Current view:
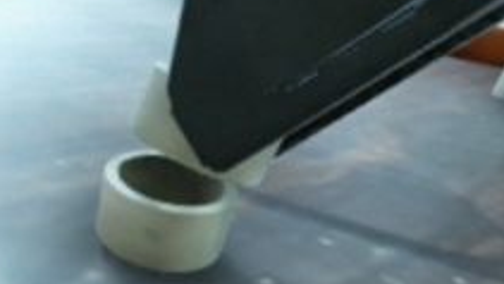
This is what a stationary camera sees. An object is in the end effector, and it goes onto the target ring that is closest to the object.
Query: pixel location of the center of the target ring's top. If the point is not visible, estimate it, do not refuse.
(171, 178)

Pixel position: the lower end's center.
(193, 153)

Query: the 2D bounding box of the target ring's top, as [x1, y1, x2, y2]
[104, 149, 237, 214]

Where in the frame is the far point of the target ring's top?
(178, 153)

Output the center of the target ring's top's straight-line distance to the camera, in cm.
8.2 cm

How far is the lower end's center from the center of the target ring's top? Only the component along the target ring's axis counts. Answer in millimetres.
5.1 mm

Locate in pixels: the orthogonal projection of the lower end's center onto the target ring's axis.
(178, 148)

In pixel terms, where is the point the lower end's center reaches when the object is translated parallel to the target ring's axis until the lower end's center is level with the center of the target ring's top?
(186, 184)

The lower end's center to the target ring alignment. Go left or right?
Left

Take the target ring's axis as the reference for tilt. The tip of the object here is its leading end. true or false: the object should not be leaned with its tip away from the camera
false

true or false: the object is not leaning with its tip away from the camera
true

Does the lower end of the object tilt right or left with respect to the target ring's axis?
Left
